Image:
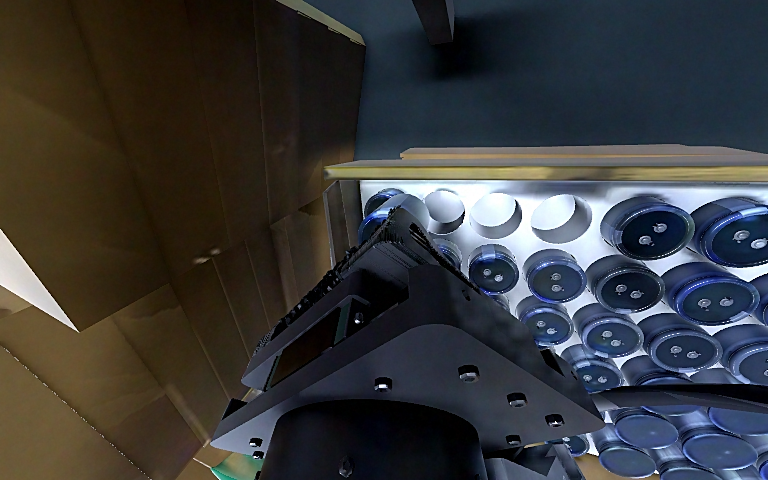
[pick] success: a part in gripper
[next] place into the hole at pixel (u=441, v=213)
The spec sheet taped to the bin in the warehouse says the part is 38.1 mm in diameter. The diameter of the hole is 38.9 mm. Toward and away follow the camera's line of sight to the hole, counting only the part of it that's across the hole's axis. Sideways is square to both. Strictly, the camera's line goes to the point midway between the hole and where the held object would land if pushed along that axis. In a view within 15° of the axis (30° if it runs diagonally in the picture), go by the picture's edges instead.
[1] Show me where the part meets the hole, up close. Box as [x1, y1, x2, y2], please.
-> [300, 130, 480, 310]
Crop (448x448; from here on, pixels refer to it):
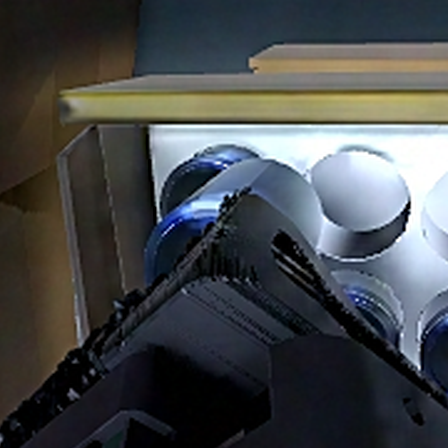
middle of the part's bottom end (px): x=262, y=218
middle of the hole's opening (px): x=351, y=207
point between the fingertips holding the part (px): x=211, y=259
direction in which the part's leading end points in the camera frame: [0.30, -0.37, 0.88]
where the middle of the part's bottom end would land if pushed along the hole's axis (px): x=283, y=191
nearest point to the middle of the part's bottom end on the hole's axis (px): x=340, y=237
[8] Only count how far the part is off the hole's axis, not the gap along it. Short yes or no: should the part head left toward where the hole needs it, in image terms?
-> No
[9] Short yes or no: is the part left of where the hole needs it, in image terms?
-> Yes
